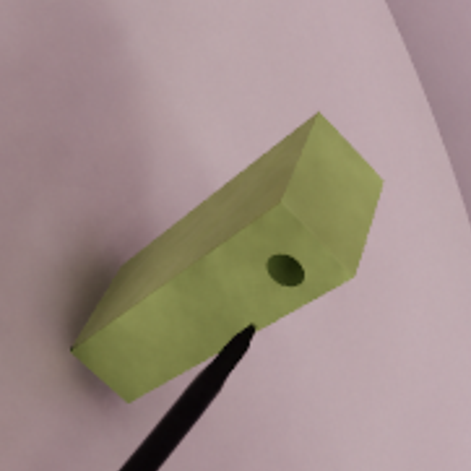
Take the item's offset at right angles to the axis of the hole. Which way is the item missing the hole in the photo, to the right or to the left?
It's missing it to the left.

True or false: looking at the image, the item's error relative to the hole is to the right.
False

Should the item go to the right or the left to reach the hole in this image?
The right

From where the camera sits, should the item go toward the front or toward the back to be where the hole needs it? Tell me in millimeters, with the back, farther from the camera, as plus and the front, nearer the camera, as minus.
-4.0 mm

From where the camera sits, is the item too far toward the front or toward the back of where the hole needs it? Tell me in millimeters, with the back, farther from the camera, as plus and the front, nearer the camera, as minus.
+4.0 mm

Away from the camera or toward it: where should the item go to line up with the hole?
Toward it

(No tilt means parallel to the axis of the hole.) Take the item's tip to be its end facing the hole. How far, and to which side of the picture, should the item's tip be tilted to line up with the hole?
9° to the left

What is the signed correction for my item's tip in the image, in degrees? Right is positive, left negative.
-9°
